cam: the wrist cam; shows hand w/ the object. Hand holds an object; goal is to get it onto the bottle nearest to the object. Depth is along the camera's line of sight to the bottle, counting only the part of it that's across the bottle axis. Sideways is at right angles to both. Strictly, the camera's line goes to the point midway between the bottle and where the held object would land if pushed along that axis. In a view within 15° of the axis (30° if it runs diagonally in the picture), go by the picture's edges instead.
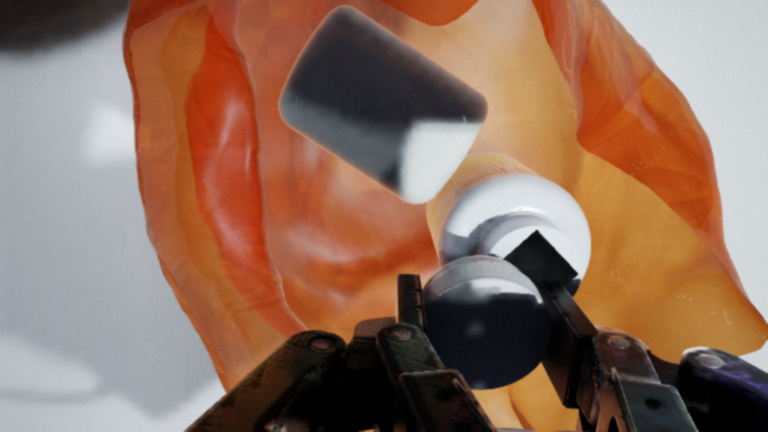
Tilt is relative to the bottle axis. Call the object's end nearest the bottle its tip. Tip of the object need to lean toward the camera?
No

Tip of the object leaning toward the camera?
Yes

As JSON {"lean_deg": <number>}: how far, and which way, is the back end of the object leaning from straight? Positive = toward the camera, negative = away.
{"lean_deg": -7}

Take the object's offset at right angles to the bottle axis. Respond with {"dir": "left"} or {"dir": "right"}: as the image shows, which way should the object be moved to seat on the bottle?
{"dir": "right"}

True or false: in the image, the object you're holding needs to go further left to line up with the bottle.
False

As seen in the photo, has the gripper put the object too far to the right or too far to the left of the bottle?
It has put it too far to the left.

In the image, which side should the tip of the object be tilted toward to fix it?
Left

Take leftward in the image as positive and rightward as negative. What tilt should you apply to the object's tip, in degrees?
5°

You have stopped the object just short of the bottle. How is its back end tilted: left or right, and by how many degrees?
Left, 5°
